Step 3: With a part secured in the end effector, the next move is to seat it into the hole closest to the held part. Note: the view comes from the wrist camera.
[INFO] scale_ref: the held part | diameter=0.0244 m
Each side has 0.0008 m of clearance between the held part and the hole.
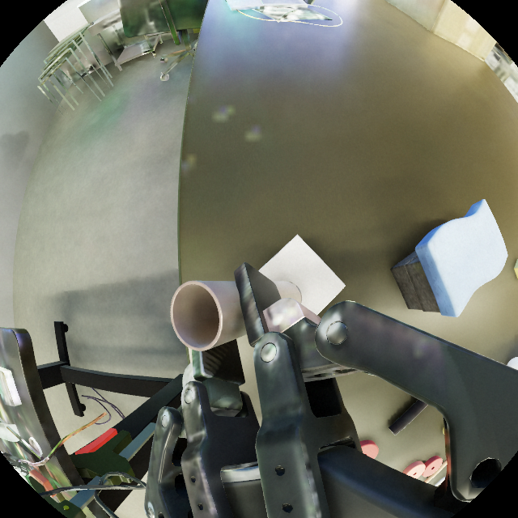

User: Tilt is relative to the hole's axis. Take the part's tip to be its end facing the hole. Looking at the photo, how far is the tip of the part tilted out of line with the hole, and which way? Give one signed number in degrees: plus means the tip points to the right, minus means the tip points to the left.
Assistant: 23.9°
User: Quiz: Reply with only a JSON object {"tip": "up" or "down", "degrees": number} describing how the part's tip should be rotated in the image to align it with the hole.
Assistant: {"tip": "down", "degrees": 3.0}
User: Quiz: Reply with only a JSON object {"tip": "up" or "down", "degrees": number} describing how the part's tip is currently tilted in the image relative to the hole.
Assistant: {"tip": "up", "degrees": 3.0}
